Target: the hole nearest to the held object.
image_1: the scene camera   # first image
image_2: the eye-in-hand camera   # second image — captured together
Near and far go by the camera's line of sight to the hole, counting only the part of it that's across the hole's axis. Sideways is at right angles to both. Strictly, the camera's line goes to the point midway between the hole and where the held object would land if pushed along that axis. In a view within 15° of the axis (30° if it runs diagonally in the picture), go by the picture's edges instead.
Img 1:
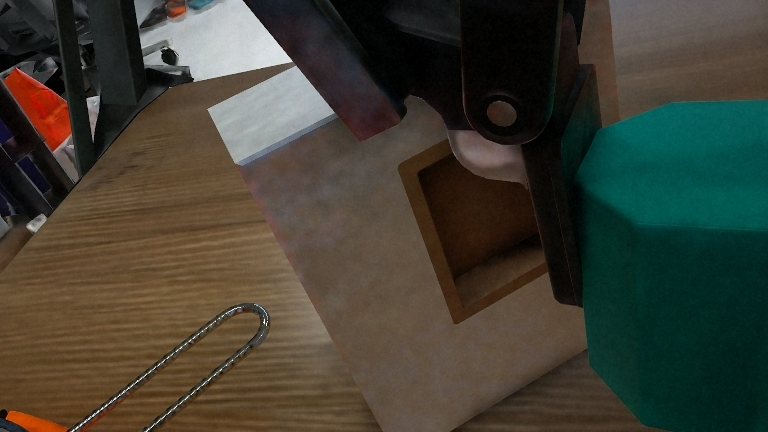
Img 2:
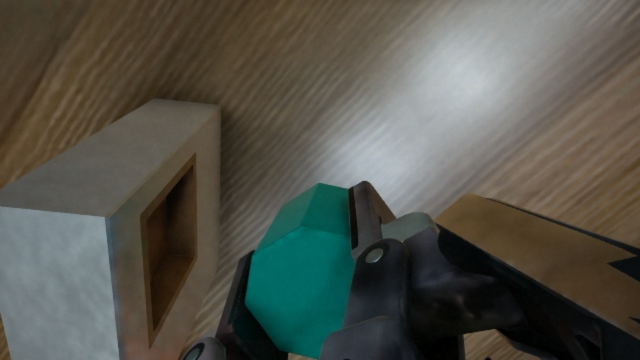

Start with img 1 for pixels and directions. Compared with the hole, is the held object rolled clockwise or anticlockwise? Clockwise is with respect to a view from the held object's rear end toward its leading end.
clockwise
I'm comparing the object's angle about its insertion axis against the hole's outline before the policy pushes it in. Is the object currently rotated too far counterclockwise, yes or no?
No.
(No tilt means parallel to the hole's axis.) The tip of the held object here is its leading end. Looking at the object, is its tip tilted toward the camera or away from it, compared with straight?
away
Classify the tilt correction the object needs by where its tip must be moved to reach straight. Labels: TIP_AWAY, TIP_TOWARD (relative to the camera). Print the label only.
TIP_TOWARD
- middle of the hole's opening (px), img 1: (514, 206)
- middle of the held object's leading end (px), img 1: (636, 213)
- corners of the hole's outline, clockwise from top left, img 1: (416, 172), (573, 88), (594, 233), (463, 309)
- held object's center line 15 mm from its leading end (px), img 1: (692, 252)
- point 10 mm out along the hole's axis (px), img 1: (539, 226)
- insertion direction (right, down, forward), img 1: [-0.39, -0.48, 0.79]
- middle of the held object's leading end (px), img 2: (265, 250)
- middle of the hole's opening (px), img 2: (174, 241)
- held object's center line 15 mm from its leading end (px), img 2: (312, 260)
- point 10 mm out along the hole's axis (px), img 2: (204, 244)
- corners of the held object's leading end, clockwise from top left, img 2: (282, 201), (274, 249), (242, 312), (252, 251)
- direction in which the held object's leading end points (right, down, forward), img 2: [-0.98, -0.21, 0.06]
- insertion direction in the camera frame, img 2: [-0.99, -0.10, 0.00]
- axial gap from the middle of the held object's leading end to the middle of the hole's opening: 32.2 mm
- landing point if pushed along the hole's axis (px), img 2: (160, 239)
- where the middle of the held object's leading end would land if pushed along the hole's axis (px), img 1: (536, 146)
